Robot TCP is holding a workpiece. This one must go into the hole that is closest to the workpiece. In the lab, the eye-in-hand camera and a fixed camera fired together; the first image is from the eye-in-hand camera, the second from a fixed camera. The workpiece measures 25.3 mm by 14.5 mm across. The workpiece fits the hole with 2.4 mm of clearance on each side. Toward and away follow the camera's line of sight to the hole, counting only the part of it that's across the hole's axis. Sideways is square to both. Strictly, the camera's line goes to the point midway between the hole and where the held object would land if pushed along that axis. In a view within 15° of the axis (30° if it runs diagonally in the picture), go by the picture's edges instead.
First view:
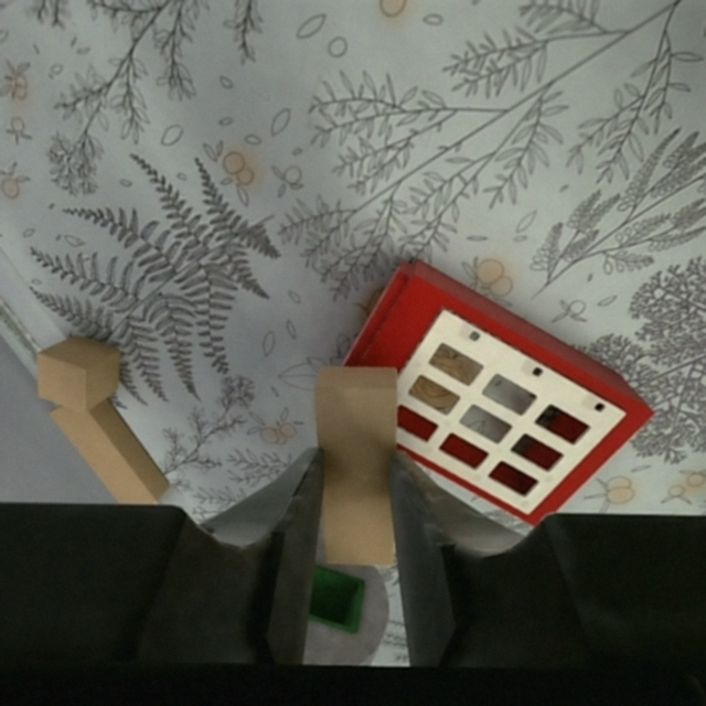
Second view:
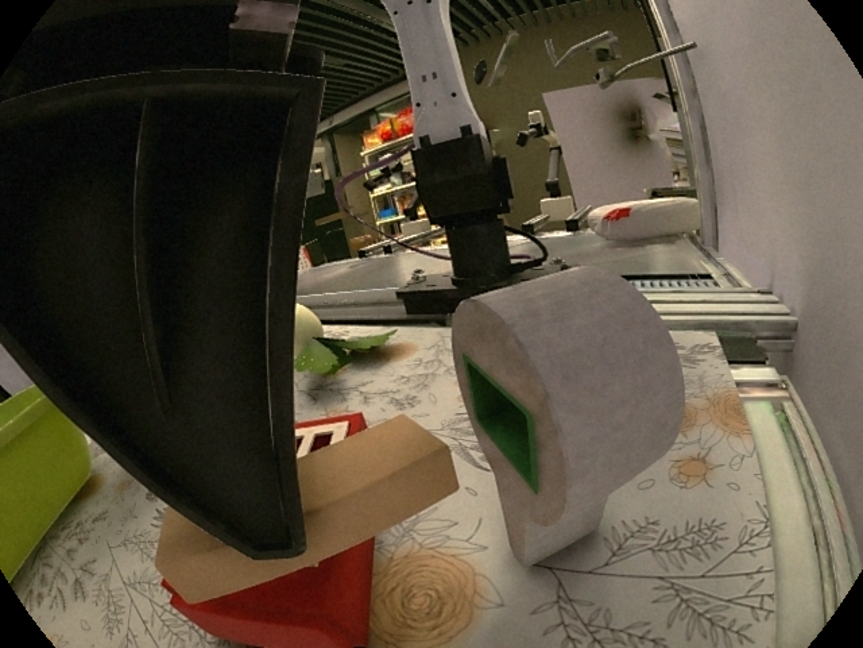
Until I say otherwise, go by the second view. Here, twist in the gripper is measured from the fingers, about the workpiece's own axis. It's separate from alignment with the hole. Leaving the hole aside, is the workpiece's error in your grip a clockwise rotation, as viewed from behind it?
Yes
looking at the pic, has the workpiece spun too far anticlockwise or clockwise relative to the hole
anticlockwise
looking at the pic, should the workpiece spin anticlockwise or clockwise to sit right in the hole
clockwise
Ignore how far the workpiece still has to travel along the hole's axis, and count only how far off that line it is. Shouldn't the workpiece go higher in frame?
Yes
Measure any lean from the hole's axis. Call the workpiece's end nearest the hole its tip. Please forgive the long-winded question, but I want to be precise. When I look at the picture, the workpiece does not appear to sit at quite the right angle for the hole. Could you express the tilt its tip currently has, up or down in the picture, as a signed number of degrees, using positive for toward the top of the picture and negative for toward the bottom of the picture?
+7°
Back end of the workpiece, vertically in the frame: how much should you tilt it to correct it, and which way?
7°, up
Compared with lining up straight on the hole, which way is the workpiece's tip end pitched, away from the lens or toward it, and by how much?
Away from the lens, 13°
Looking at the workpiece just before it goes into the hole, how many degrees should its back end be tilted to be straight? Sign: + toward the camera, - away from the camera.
-13°
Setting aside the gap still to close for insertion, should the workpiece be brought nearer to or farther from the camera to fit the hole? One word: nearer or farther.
nearer
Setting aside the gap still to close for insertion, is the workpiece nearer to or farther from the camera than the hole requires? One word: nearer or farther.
farther
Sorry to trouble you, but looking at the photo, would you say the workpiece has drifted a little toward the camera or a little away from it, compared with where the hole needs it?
away
